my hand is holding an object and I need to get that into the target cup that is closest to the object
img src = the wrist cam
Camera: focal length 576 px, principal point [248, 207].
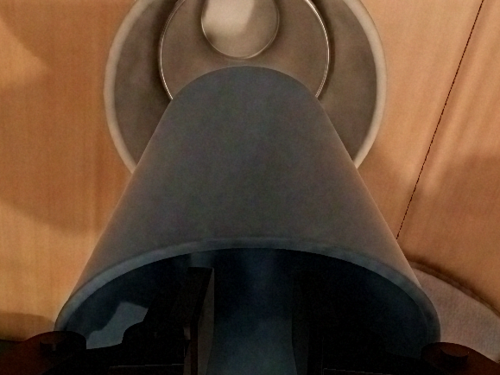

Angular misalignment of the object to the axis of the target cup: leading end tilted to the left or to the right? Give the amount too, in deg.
Right, 1.8°
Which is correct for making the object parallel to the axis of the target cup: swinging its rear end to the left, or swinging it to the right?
Right
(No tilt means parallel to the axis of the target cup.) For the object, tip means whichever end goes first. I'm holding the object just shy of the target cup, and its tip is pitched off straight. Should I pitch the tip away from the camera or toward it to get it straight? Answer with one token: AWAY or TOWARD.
AWAY
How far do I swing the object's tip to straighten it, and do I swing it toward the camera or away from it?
13.6°, away from the camera
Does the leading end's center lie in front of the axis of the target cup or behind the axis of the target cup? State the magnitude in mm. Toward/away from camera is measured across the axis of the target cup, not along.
Behind, 4.9 mm
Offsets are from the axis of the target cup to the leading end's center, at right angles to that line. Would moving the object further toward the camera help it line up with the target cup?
Yes
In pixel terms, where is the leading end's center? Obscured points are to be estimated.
[244, 133]
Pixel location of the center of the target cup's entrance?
[246, 107]
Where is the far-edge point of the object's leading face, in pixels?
[248, 190]
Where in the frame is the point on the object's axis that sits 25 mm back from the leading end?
[245, 188]
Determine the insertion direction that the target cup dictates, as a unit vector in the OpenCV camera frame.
[-0.03, -0.54, 0.84]
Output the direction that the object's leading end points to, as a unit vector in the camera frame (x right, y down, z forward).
[-0.01, -0.72, 0.69]
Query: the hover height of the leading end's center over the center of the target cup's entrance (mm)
9.0 mm
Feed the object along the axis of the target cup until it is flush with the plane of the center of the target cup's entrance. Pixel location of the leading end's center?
[243, 121]
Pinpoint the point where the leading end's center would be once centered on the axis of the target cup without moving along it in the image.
[247, 118]
